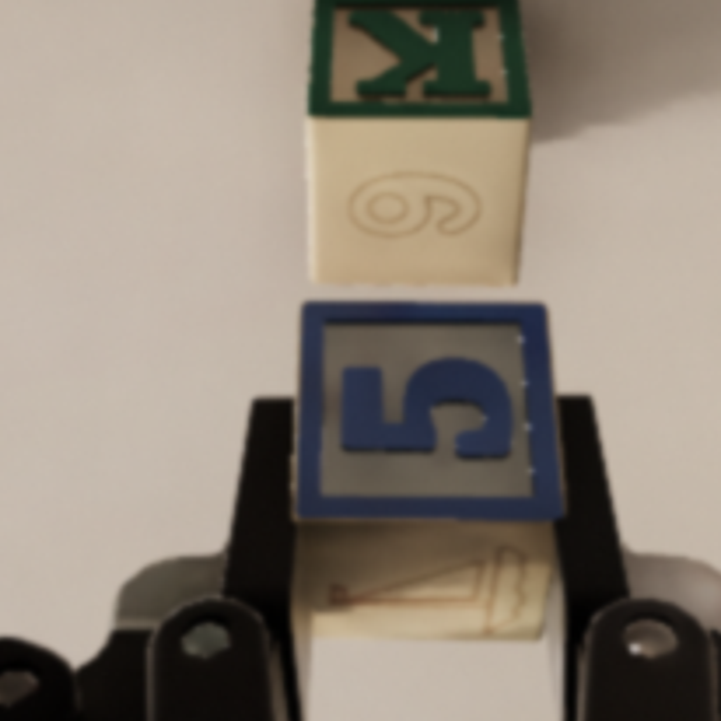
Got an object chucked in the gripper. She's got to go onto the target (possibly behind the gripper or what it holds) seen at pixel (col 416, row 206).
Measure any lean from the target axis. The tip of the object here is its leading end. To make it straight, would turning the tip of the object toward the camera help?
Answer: No

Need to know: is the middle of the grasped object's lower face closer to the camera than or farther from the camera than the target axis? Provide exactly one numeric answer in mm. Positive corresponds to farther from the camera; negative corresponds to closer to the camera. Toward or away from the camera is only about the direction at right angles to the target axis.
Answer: 7.1

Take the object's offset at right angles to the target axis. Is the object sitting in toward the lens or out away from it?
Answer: out

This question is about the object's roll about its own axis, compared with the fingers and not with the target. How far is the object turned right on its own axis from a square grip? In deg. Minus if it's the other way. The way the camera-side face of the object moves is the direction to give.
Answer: 2

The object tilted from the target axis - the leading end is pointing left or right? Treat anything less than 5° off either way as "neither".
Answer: neither

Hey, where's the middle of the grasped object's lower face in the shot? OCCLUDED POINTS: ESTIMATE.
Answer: [420, 369]

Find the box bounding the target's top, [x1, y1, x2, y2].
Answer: [304, 115, 535, 290]

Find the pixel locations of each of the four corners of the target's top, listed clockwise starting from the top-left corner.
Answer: [304, 115], [535, 116], [520, 290], [309, 287]

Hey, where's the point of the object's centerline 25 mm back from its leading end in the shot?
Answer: [424, 551]

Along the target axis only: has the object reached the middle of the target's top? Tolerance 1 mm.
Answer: No

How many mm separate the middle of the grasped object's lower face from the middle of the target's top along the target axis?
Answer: 23.4 mm

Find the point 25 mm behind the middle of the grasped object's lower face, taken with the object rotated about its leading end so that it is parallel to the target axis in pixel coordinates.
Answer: [424, 530]

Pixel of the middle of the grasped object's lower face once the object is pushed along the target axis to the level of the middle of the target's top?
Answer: [416, 245]
